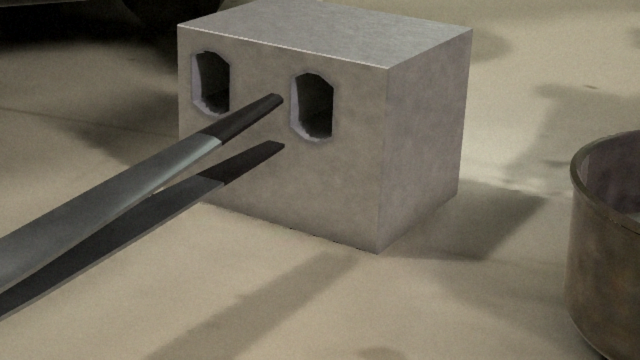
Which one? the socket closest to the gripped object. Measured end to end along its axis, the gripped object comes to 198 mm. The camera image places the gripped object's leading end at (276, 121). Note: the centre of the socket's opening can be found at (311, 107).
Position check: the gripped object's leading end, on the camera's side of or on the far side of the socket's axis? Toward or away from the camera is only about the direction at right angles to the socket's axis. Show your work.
Leading end at (276, 121), socket at (311, 107)
Gap along the axis ≈ 13.9 mm
Pushed straight in, it lands at (303, 108)
Its miss has a component of 7.5 px away from the camera
Scale that way ≈ 2.87 px/mm
Offset = 7.5 / 2.87 = 2.6 mm
Answer: Far side
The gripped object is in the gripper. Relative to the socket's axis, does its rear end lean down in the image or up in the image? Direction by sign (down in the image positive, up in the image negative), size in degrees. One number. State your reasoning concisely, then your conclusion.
Leading end at (276, 121)
50 mm back along its center line: (156, 190)
If it were straight, that would be at (156, 178)
The difference has a component of 10.8 px down in the image
At about 4.3 px/mm, that's 10.8 / 4.3 = 2.5 mm
Its rear end leans asin(2.5 / 50) = 3° that way, so its leading end points up in the image
Answer: 3
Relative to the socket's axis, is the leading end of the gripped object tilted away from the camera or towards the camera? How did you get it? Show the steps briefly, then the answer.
If it were straight, the gripped object would be seen about 38° from end-on
It's seen about 40° from end-on
Its rear end leans 40 - 38 = 2° away from the camera, so its leading end points towards the camera
Answer: Towards
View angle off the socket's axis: 36 degrees
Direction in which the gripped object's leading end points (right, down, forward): [0.53, -0.37, 0.77]
